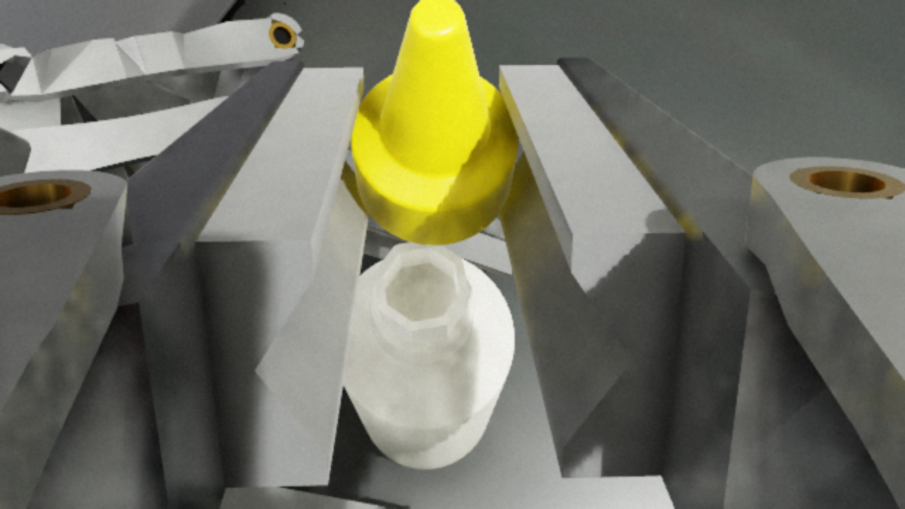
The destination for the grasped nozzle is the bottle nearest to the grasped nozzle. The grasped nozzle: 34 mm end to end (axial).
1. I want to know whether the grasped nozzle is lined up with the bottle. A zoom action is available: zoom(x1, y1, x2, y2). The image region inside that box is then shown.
zoom(200, 0, 640, 440)
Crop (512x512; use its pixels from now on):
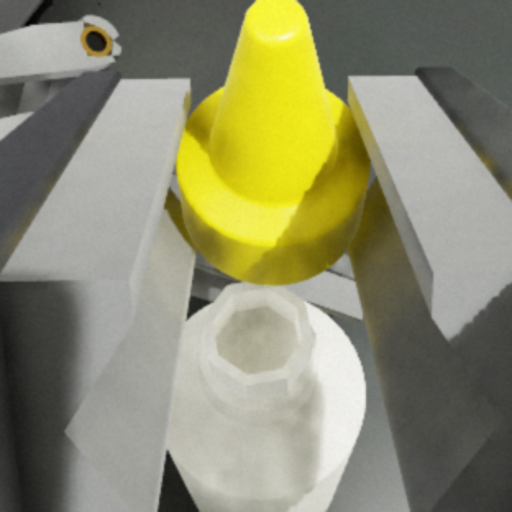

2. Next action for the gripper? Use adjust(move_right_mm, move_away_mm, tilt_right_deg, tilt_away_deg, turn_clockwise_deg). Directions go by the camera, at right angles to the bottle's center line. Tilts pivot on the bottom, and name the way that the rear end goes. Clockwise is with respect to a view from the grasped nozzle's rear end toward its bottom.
adjust(-2.0, -5.9, 0, -5, 0)
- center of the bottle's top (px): [257, 330]
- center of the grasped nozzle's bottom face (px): [272, 206]
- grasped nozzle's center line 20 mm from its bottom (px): [274, 108]
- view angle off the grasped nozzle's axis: 27.2 deg
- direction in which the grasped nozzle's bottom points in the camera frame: [-0.03, 0.38, 0.92]
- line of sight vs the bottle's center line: 16.0 deg

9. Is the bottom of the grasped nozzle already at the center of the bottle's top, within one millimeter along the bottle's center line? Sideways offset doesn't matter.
no
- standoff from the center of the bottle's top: 29.7 mm
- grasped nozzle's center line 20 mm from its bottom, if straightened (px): [273, 123]
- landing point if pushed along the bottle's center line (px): [271, 289]
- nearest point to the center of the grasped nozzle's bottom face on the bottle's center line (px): [254, 255]
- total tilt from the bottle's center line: 4.6 deg
